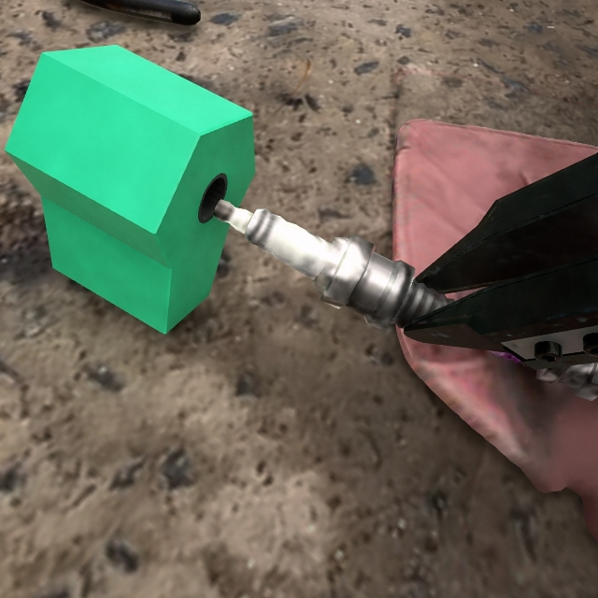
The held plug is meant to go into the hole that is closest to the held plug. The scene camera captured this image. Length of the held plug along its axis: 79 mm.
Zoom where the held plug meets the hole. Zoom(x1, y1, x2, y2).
zoom(140, 130, 350, 340)
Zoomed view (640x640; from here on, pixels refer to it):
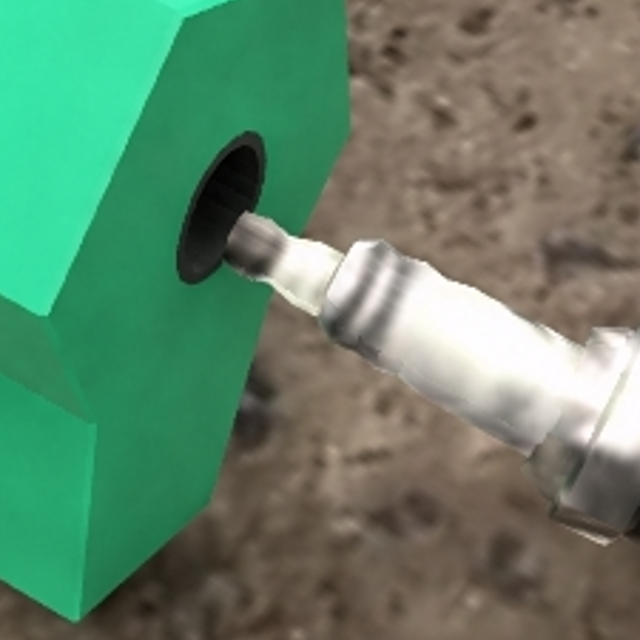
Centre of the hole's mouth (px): [222, 209]
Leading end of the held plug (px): [235, 237]
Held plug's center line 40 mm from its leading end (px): [608, 424]
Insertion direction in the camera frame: [-0.87, -0.48, 0.14]
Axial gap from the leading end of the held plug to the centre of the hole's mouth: 3 mm
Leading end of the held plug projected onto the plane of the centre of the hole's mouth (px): [211, 224]
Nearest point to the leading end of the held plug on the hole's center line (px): [246, 222]
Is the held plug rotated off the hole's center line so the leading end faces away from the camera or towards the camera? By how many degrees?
Towards, 10 degrees
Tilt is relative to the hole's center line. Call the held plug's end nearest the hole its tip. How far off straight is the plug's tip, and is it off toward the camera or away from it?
10°, toward the camera
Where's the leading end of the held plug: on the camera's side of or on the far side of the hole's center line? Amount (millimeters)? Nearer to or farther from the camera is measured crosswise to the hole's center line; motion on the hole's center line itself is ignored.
Camera's side, 1 mm
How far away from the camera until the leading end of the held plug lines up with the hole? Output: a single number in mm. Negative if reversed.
1
